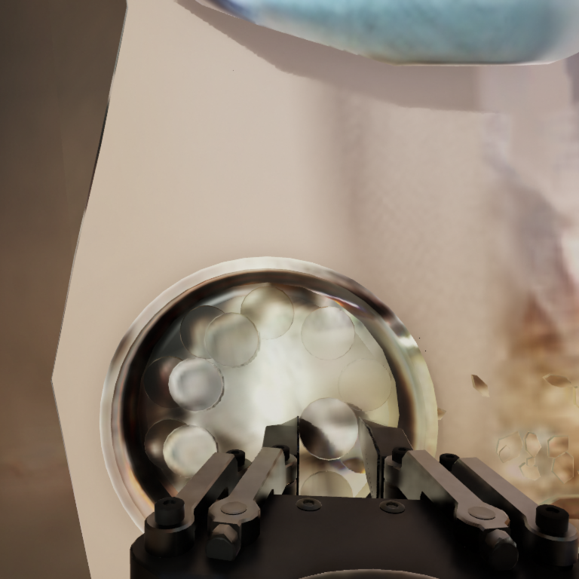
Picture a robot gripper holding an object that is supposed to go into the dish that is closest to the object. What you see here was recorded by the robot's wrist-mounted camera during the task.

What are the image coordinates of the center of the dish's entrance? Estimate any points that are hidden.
(267, 426)
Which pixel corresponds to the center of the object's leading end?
(328, 428)
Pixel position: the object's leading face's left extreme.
(297, 426)
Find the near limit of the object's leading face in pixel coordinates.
(329, 397)
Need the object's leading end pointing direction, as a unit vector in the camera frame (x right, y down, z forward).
[0.01, 0.28, 0.96]
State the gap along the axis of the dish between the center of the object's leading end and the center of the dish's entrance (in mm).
14.7 mm
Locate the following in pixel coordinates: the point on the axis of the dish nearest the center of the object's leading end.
(264, 437)
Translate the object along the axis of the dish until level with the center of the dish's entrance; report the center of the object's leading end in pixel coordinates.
(326, 417)
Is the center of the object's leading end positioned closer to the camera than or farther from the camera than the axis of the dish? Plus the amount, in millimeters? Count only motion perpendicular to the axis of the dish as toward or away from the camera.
closer, 5.5 mm
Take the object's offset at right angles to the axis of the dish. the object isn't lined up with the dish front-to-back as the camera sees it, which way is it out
forward, toward the camera
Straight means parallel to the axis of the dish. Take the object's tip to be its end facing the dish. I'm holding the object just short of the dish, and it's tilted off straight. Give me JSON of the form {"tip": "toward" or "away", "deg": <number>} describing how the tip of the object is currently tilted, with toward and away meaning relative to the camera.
{"tip": "away", "deg": 20}
